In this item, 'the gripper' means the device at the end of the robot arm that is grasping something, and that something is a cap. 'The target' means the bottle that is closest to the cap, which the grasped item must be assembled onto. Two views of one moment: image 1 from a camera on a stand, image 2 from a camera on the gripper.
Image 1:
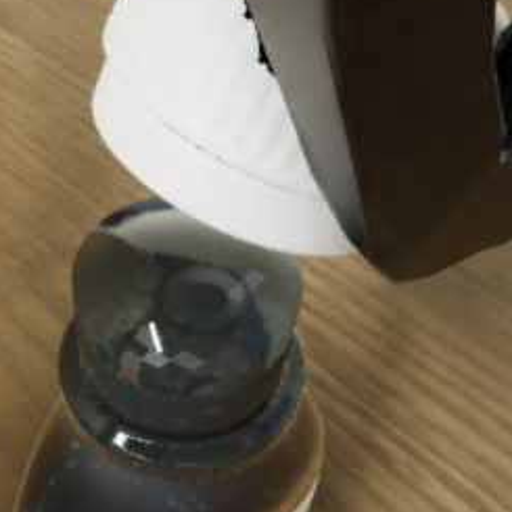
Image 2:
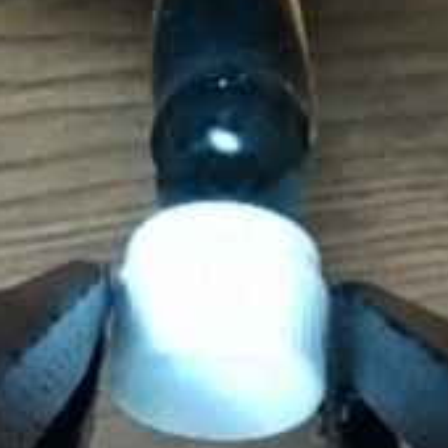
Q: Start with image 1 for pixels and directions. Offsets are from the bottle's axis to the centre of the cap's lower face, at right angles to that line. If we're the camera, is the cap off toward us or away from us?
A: away from us
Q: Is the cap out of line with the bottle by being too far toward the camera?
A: No
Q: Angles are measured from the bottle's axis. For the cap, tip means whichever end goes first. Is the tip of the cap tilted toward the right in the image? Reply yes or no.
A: no
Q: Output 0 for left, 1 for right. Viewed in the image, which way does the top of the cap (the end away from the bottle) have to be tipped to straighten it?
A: 0
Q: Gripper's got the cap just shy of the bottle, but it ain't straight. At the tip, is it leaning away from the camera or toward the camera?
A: Toward
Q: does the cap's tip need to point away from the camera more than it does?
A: yes
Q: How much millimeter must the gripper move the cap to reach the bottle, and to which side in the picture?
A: 4.0 mm to the left
